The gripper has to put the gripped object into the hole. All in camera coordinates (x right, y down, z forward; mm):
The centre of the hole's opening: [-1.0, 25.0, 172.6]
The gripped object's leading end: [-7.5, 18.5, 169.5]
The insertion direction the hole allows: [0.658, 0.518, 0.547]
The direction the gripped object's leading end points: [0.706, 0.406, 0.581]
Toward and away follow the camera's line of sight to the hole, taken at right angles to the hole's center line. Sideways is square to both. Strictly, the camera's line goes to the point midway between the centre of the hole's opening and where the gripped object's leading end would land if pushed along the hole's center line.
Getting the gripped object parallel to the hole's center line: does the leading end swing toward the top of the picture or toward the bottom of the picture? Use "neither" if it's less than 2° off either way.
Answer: Down

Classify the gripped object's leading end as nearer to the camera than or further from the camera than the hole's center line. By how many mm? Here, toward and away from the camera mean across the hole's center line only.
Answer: Further, 2 mm

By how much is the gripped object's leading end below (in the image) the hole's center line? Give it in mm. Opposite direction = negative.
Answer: -1
